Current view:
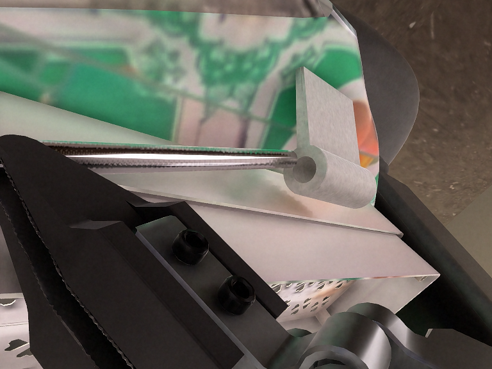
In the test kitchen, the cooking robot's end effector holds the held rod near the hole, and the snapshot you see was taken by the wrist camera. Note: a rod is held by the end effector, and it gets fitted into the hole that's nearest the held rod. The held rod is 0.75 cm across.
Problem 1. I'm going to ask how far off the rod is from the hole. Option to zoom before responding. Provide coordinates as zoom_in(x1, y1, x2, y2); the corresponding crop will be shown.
zoom_in(240, 110, 340, 210)
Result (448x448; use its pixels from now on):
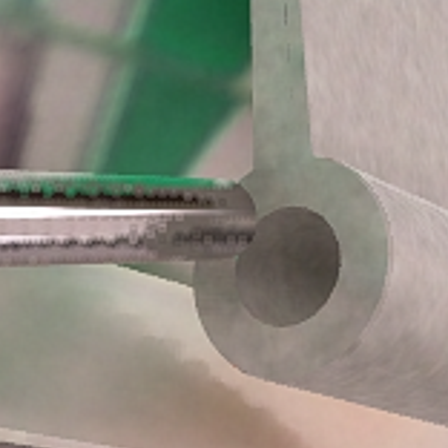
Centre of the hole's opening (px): (286, 266)
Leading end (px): (221, 219)
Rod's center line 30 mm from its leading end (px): (36, 218)
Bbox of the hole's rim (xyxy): [235, 206, 340, 327]
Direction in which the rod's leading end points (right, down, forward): [0.58, -0.05, 0.81]
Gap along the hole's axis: 4 mm
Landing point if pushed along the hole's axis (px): (242, 227)

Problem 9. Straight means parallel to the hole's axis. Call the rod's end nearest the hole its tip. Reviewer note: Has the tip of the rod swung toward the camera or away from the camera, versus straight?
The tip has swung 9° away from the camera.

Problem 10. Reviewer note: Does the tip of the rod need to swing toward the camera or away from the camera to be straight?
The tip needs to swing 9° toward the camera.

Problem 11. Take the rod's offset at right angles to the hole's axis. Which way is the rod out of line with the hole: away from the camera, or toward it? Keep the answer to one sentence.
It is out of line away from the camera.

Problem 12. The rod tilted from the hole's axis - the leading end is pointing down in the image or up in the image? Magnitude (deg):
Up, 10°

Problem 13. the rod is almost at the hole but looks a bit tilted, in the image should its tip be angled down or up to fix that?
its tip should be angled down.

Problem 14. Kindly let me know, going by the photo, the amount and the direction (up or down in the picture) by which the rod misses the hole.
Up, 2 mm

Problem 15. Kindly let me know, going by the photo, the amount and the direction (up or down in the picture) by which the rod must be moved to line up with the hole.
Down, 2 mm
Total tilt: 13°
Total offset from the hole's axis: 7 mm
